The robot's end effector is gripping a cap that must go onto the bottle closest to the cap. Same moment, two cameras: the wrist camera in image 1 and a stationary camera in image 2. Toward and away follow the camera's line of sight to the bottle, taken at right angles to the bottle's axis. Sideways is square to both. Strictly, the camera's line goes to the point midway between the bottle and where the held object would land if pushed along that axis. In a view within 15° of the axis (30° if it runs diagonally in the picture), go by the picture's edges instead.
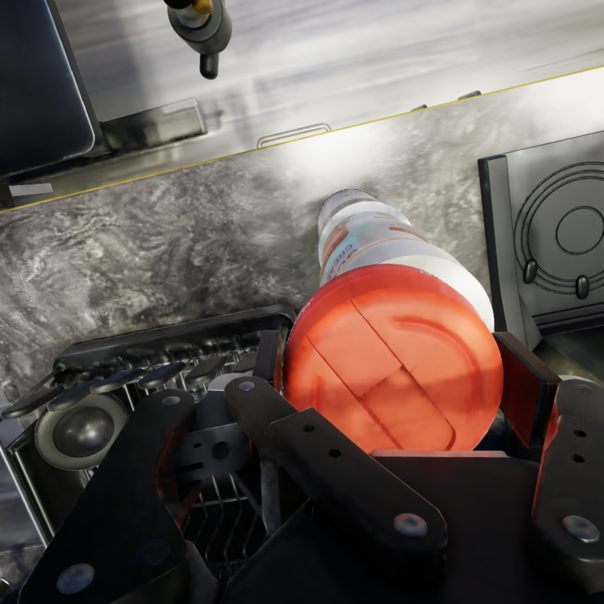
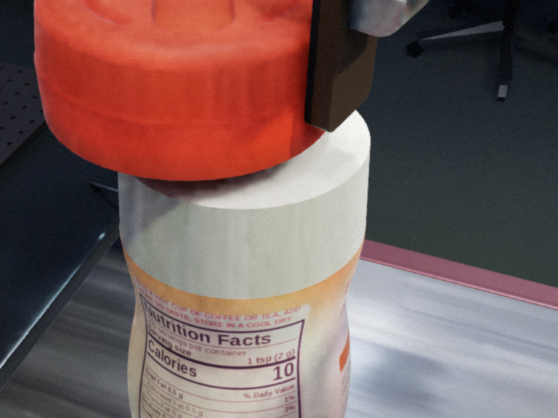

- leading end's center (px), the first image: (379, 358)
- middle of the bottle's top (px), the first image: (410, 338)
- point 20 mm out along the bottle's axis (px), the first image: (422, 359)
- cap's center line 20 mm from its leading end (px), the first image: (389, 382)
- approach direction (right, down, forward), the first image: [0.03, -0.30, 0.95]
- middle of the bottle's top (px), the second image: (244, 132)
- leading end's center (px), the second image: (192, 99)
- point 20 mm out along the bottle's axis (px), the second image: (246, 66)
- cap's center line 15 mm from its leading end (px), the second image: (191, 48)
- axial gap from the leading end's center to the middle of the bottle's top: 8.1 mm
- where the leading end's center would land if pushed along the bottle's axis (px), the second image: (192, 125)
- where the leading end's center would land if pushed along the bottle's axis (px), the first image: (376, 349)
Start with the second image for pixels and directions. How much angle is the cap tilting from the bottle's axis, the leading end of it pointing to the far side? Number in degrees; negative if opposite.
1.4
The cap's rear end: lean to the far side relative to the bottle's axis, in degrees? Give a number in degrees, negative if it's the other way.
-1.4
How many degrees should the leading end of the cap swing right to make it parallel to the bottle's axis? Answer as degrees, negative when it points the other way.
0.8
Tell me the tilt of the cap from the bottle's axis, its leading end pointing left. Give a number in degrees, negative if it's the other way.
0.8
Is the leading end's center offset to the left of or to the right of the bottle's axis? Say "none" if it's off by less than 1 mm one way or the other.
left
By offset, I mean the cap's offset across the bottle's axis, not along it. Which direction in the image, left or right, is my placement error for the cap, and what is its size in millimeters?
Left, 13.9 mm
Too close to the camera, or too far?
Too far.
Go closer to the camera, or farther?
Closer.
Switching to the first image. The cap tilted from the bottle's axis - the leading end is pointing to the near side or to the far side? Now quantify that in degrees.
1.2° to the near side
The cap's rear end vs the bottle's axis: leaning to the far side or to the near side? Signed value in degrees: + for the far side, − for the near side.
1.2
